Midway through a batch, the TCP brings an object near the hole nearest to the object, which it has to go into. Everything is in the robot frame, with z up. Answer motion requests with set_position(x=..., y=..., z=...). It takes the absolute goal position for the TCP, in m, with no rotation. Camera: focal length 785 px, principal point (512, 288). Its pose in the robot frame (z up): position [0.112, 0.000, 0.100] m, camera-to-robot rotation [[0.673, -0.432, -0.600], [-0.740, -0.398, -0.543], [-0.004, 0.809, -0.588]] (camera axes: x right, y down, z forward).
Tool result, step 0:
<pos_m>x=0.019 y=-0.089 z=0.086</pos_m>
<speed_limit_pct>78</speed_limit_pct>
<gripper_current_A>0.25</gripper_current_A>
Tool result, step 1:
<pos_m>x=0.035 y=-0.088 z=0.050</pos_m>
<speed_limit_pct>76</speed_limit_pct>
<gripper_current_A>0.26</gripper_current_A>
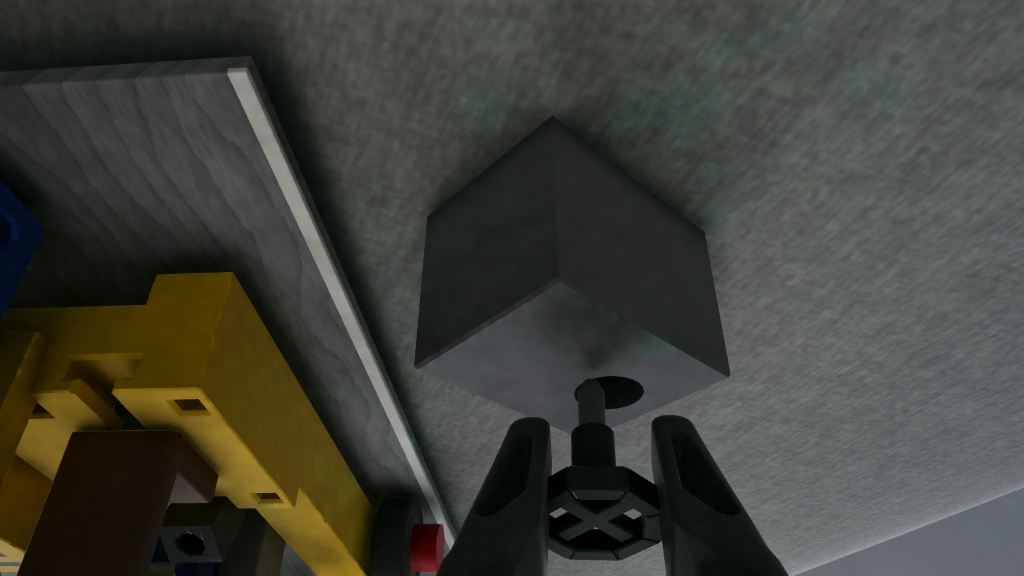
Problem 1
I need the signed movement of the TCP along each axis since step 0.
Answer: x=0.016 y=0.001 z=-0.036
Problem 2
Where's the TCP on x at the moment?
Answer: 0.035 m
